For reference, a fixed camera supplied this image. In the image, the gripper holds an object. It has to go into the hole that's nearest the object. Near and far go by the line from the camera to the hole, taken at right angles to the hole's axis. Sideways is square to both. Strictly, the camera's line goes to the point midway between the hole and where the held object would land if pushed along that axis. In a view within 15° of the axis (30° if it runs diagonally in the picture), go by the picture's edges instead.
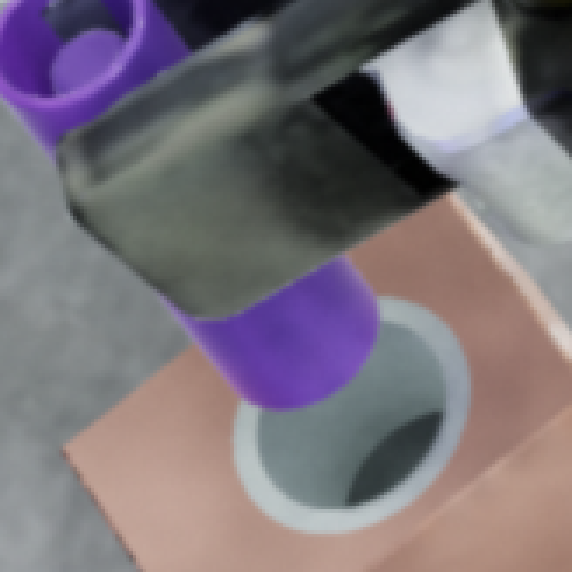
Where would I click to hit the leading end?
(302, 338)
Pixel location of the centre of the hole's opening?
(351, 414)
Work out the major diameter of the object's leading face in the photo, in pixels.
171 px
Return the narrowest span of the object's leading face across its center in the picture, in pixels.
128 px
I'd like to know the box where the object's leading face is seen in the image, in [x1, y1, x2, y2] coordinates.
[223, 266, 380, 412]
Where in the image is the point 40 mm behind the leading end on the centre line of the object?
(91, 67)
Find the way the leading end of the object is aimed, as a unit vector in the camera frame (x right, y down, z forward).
[0.34, 0.47, 0.81]
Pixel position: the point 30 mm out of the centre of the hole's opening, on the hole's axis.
(190, 252)
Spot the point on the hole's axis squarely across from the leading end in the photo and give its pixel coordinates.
(296, 359)
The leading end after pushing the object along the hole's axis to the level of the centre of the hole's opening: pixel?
(356, 393)
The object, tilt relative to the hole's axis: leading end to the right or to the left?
Left
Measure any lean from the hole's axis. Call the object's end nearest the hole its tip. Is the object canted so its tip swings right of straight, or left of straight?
Left
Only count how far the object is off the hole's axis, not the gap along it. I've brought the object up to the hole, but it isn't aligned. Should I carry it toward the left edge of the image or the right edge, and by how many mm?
The left edge, 1.5 mm
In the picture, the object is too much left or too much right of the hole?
Too much right
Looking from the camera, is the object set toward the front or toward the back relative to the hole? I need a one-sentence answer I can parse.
It is set toward the back.
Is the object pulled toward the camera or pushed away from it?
pushed
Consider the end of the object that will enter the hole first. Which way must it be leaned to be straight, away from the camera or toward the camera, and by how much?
Away from the camera, 3°
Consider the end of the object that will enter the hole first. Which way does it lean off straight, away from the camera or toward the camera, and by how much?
Toward the camera, 3°
